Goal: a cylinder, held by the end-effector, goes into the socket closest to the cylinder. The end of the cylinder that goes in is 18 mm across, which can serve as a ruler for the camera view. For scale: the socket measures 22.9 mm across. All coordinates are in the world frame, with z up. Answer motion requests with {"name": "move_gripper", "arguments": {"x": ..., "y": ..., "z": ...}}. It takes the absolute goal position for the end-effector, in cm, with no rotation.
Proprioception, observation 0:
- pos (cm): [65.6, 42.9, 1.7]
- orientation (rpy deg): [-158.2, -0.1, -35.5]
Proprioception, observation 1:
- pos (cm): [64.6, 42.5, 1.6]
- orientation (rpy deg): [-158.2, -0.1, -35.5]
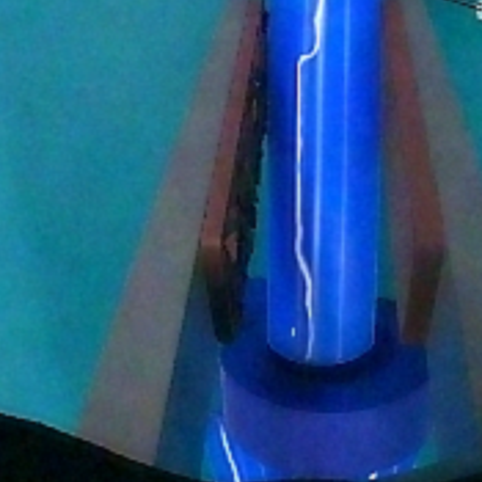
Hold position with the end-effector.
{"name": "move_gripper", "arguments": {"x": 64.6, "y": 42.5, "z": 1.6}}
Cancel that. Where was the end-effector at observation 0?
[65.6, 42.9, 1.7]
